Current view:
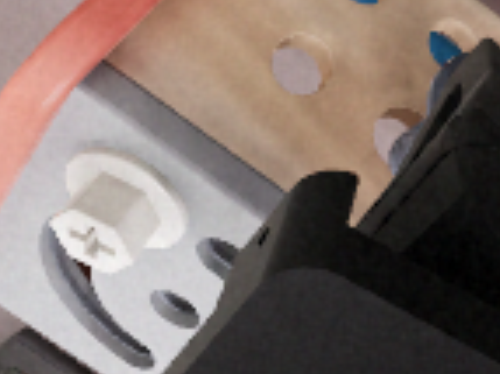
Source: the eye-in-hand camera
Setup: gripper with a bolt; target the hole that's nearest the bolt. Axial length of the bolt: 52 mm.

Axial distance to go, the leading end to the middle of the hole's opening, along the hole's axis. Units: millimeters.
1 mm
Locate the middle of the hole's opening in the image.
[402, 137]
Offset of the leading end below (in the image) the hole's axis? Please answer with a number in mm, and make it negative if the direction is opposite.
6
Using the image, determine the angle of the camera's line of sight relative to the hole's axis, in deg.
29.9°
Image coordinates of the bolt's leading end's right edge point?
[433, 167]
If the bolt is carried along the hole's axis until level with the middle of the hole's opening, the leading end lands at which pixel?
[409, 163]
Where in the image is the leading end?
[410, 162]
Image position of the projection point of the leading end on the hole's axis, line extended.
[403, 136]
